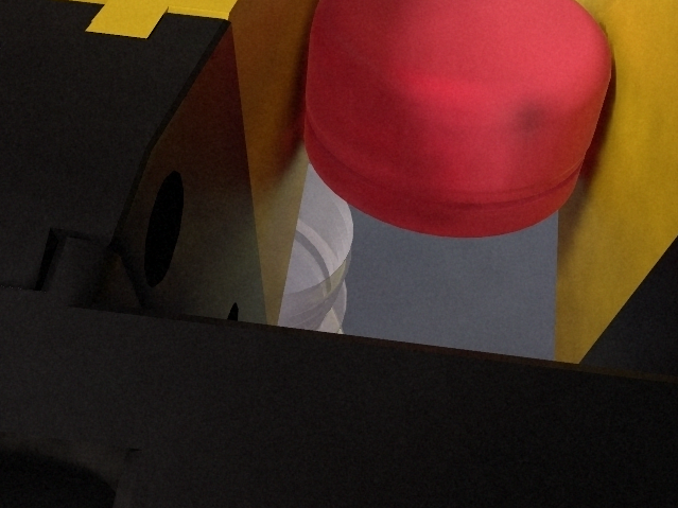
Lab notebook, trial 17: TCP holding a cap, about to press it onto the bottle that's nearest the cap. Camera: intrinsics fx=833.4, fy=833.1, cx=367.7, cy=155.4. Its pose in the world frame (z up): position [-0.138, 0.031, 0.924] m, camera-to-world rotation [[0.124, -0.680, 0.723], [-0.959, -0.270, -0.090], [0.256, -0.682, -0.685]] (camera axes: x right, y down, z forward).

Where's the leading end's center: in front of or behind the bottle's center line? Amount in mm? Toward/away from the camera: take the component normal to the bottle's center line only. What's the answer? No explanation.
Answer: in front, 5 mm
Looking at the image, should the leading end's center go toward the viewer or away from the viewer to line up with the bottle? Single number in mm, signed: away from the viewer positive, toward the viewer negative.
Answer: 5
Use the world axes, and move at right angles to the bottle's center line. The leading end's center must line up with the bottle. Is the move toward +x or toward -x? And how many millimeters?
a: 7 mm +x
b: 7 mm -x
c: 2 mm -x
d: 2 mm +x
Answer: a
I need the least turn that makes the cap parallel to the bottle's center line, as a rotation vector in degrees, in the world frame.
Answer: [10, -6, 0]
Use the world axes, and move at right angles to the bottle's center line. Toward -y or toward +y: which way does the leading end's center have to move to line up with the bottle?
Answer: +y
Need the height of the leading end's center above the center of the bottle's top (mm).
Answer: 31 mm
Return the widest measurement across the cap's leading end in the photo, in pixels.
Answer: 277 px
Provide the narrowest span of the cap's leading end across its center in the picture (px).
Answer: 163 px
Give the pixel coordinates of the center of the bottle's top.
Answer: (257, 229)
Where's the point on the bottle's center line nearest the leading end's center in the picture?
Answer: (301, 66)
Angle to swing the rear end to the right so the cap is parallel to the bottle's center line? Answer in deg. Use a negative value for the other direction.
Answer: 11
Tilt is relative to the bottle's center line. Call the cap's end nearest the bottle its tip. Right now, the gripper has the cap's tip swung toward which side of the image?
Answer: Right
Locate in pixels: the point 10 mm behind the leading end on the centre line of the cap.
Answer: (454, 71)
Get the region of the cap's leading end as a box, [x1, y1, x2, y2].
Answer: [304, 71, 576, 240]
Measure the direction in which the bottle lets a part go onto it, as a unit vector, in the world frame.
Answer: [0.00, 0.00, -1.00]
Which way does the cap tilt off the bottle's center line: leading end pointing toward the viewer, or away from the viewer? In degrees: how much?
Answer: toward, 5°
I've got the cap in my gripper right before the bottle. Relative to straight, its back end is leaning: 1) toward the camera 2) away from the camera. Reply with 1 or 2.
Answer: 2
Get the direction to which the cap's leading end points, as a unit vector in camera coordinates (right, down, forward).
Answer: [-0.09, 0.79, 0.61]
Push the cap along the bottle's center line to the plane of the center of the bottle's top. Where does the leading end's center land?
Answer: (370, 298)
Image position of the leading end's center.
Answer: (440, 145)
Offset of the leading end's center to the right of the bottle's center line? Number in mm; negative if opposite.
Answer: 18
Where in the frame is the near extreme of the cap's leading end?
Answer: (418, 235)
